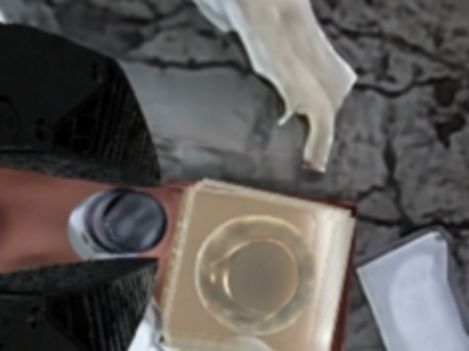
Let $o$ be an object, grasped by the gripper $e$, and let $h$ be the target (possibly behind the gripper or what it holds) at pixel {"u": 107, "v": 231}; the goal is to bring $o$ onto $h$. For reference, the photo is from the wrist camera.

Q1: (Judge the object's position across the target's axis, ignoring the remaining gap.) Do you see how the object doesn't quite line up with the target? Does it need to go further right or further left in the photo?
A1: It needs to go further left.
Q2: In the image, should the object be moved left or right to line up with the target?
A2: Left
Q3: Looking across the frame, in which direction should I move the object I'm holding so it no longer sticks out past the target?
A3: To the left.
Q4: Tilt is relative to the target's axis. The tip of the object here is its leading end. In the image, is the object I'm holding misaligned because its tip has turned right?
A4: No
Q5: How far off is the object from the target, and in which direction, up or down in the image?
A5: 3.7 mm up
